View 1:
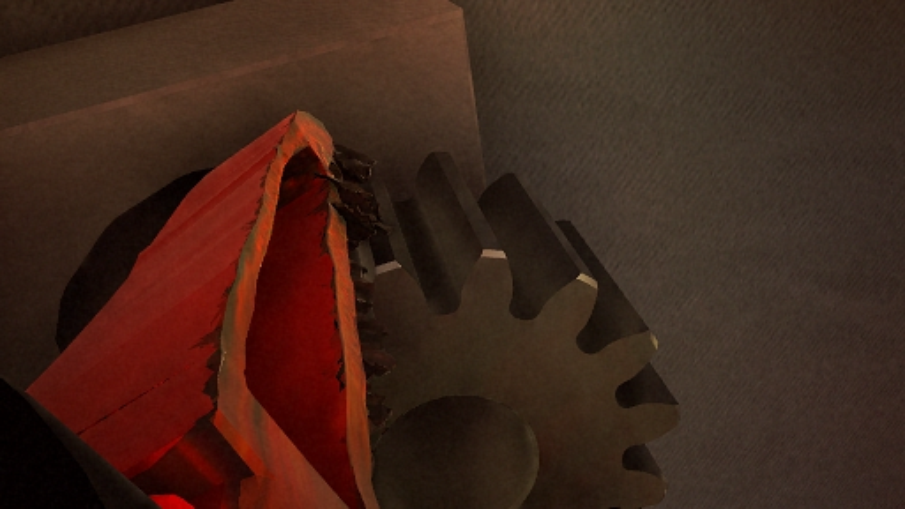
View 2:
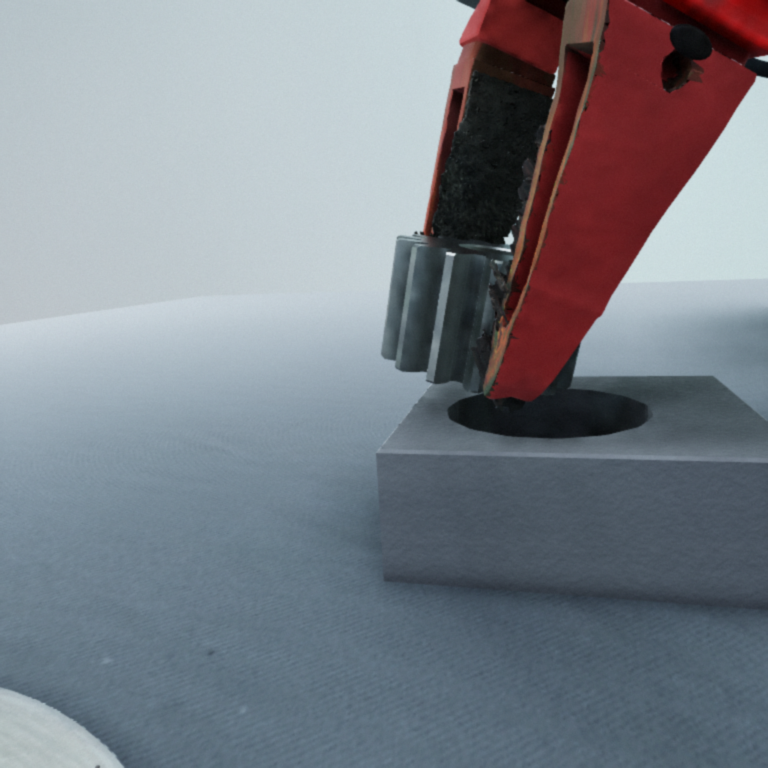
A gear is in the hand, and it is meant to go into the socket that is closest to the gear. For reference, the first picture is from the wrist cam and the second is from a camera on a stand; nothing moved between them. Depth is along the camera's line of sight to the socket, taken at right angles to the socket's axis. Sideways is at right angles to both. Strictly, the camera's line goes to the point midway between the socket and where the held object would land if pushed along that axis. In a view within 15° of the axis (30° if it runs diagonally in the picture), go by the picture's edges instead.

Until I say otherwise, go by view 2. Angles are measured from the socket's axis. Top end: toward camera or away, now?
toward
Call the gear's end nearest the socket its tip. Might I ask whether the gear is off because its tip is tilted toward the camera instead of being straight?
No
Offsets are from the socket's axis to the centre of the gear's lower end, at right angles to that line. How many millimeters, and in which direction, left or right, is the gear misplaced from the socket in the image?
15 mm, left
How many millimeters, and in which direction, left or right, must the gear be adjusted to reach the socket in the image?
15 mm, right
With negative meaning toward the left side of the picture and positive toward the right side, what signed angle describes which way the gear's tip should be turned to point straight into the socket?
+12°
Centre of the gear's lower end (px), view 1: [411, 332]
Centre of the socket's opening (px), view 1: [256, 339]
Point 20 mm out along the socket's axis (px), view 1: [303, 435]
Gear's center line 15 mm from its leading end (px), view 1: [434, 406]
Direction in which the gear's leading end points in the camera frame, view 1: [-0.18, -0.41, 0.89]
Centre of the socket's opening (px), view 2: [545, 409]
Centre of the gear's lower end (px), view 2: [474, 364]
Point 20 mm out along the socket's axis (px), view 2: [545, 319]
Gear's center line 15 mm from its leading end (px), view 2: [486, 298]
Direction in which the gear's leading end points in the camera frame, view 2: [-0.13, 0.94, 0.31]
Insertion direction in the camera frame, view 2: [0.06, 0.98, 0.21]
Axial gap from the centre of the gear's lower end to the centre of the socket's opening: 10 mm
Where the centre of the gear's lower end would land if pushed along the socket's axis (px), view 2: [475, 409]
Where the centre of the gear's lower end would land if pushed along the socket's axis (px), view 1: [380, 291]
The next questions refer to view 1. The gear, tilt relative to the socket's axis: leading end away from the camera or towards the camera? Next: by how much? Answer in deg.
6° away
